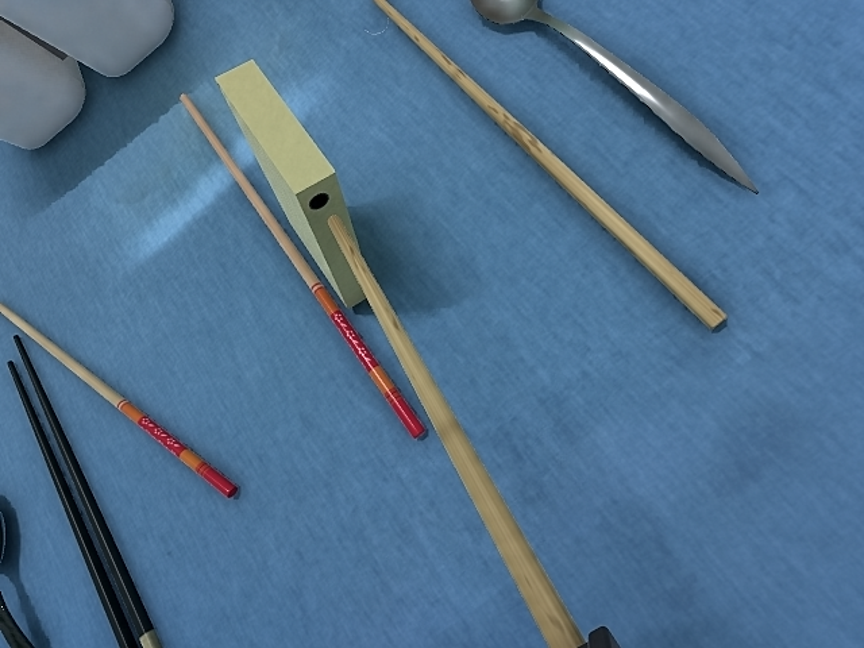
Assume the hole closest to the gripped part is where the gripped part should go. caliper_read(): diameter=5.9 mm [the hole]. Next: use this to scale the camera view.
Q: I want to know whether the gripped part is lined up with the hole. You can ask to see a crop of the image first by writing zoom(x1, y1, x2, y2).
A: zoom(260, 160, 400, 300)
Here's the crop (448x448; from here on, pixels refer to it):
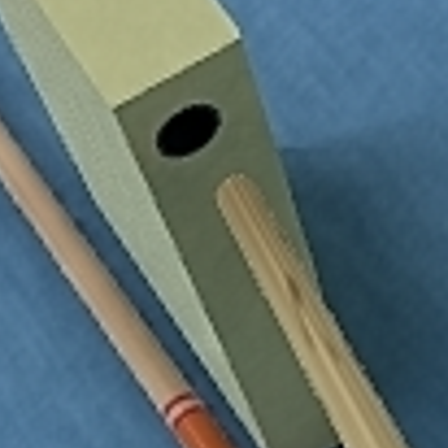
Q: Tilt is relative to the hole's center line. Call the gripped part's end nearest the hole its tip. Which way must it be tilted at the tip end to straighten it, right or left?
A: left
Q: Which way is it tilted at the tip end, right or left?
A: right
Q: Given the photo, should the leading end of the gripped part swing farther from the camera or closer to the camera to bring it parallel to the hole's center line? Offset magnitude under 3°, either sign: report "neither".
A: Closer
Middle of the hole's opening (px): (188, 131)
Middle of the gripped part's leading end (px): (233, 188)
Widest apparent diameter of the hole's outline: 61 px
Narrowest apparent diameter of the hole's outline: 37 px
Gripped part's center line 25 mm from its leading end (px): (339, 380)
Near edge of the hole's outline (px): (177, 115)
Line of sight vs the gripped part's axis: 49°
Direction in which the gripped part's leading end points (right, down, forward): [-0.46, -0.77, 0.44]
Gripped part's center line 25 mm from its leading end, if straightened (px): (372, 383)
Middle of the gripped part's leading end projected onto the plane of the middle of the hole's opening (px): (192, 131)
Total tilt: 10°
